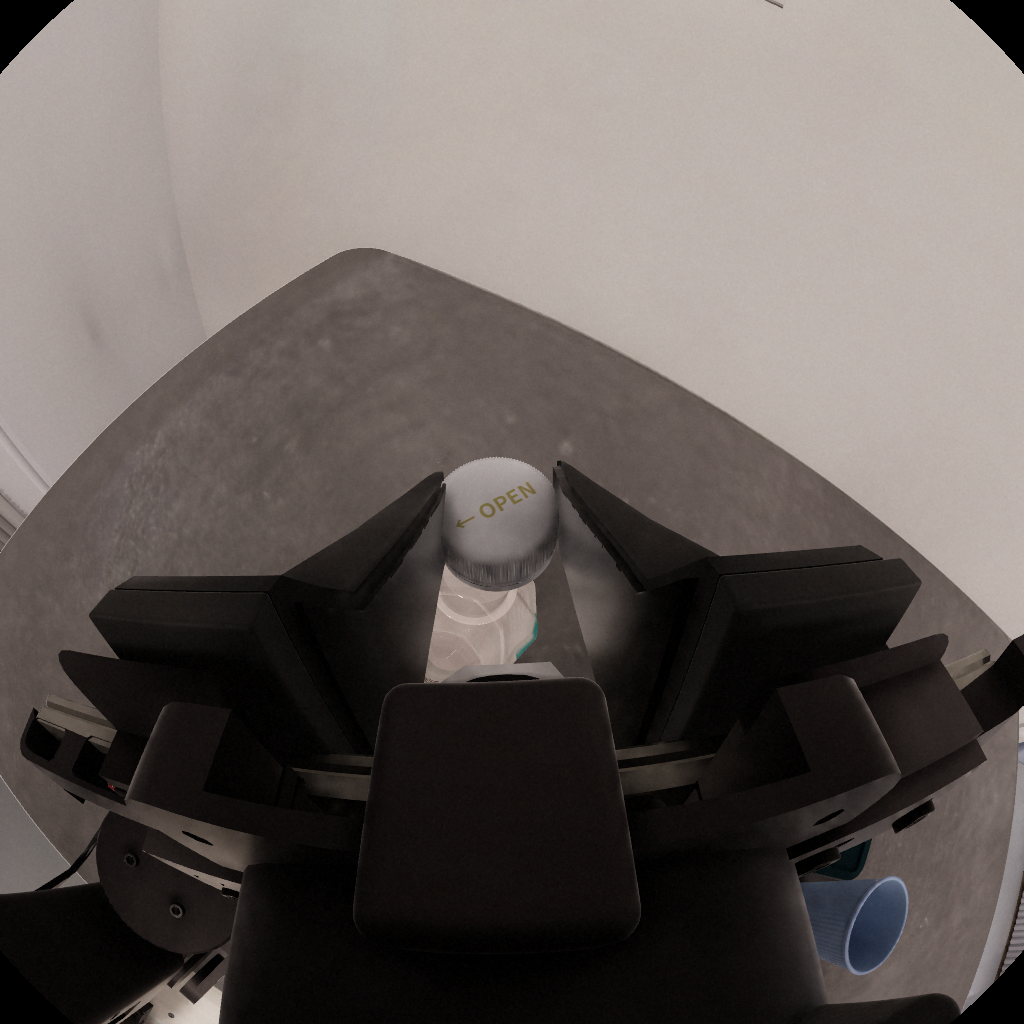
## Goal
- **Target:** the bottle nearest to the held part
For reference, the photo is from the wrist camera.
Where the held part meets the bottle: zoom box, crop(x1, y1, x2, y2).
crop(380, 460, 650, 730)
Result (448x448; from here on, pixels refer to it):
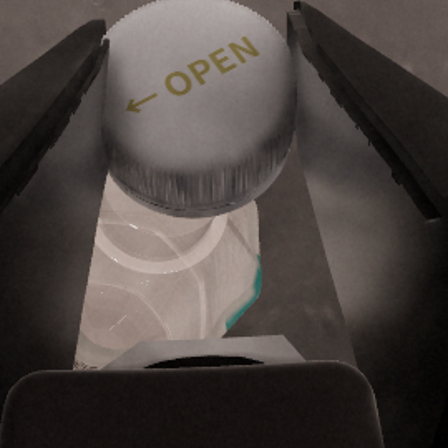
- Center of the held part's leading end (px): (194, 129)
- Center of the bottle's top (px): (164, 176)
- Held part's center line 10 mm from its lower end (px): (191, 94)
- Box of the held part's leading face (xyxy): [98, 49, 292, 219]
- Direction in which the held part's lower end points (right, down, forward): [0.02, 0.54, 0.84]
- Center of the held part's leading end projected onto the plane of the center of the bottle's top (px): (166, 203)

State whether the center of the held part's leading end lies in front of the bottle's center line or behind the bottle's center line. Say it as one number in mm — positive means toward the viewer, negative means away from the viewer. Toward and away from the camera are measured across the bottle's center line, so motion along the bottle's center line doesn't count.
+5.2

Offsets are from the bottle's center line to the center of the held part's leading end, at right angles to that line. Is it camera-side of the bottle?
Yes.

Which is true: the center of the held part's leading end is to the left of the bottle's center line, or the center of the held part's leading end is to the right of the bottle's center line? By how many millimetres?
2.0 mm right

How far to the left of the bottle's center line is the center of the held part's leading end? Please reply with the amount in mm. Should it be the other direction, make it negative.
-2.0

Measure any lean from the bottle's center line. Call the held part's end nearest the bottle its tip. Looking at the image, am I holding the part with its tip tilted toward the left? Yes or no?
No

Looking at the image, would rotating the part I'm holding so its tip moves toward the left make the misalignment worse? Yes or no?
No
